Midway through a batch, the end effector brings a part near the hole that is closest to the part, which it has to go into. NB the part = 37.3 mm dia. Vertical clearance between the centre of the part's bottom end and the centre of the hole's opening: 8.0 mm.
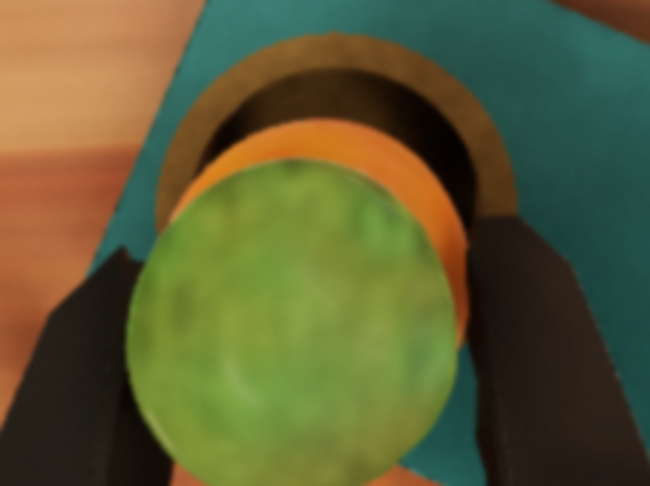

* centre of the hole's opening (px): (335, 213)
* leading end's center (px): (324, 256)
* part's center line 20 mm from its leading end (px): (312, 287)
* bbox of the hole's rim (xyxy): [189, 67, 482, 359]
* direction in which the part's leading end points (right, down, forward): [0.07, 0.08, 0.99]
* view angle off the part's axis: 10.5°
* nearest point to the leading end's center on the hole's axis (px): (331, 227)
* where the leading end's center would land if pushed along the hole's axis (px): (328, 241)
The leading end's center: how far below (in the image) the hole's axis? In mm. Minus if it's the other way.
3.9
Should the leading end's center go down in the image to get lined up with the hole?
no
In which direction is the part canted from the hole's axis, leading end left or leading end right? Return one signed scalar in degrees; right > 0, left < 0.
0.1
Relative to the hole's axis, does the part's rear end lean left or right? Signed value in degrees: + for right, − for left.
-0.1
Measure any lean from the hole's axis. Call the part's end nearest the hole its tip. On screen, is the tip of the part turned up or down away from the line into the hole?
down
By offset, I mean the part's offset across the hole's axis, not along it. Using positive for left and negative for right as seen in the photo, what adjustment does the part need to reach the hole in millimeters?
-1.0 mm
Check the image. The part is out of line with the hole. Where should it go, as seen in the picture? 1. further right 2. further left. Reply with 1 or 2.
1
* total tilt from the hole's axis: 5.7°
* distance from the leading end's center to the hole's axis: 4.1 mm
